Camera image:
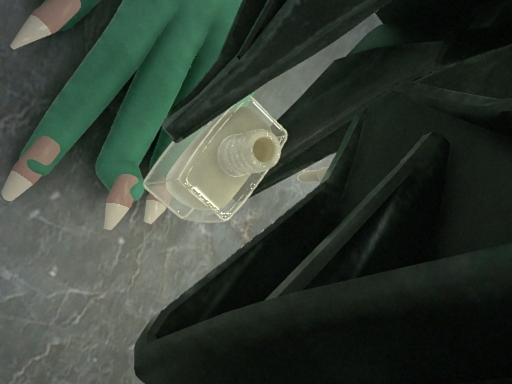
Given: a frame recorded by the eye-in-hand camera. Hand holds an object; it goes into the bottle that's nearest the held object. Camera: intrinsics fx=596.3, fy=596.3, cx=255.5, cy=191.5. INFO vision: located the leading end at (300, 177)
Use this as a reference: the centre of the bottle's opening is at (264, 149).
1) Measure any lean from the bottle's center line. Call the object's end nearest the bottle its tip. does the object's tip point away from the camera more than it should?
yes
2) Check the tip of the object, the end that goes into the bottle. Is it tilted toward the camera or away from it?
Away from it
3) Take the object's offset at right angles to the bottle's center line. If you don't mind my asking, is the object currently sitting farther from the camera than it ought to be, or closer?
farther
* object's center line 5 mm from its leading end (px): (311, 176)
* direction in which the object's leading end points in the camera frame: [-0.48, 0.05, 0.87]
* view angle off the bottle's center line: 35°
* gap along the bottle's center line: 2 mm
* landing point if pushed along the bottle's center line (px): (297, 178)
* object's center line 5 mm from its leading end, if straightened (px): (312, 176)
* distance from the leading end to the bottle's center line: 13 mm
